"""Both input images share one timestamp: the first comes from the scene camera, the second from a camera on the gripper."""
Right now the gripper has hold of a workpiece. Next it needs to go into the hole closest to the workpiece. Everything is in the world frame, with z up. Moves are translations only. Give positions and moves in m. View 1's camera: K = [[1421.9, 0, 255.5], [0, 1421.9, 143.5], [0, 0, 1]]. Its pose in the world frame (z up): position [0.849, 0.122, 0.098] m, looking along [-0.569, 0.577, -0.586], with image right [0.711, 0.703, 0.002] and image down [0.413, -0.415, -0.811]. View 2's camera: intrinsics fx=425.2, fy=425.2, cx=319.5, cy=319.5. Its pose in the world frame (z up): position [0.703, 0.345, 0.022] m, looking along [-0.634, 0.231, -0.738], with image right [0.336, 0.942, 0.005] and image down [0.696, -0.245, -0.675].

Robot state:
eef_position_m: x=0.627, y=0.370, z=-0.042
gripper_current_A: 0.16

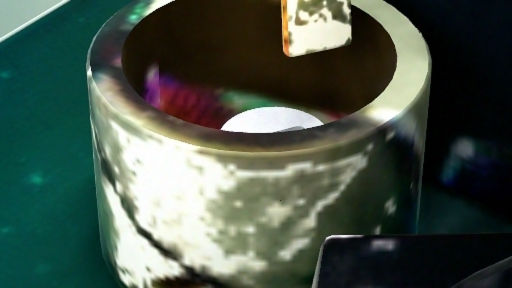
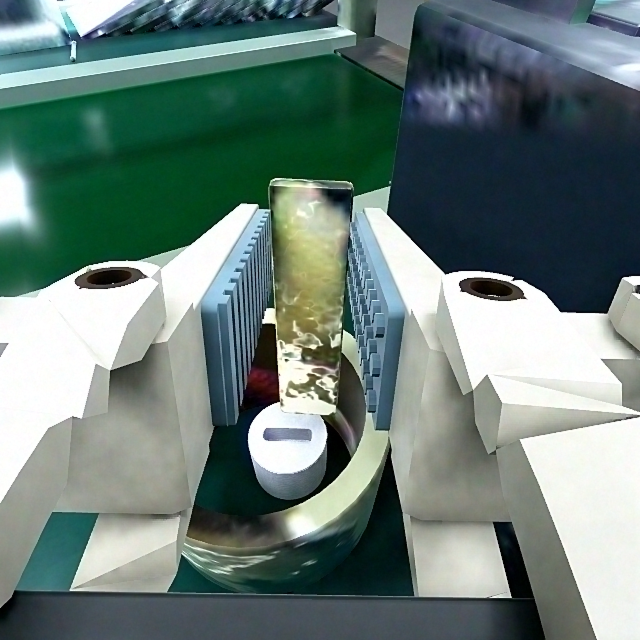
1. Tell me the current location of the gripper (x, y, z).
x=0.627, y=0.370, z=-0.042
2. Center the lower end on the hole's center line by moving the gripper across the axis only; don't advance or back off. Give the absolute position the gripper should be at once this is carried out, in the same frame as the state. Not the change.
x=0.617, y=0.364, z=-0.042
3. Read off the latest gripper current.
0.16 A
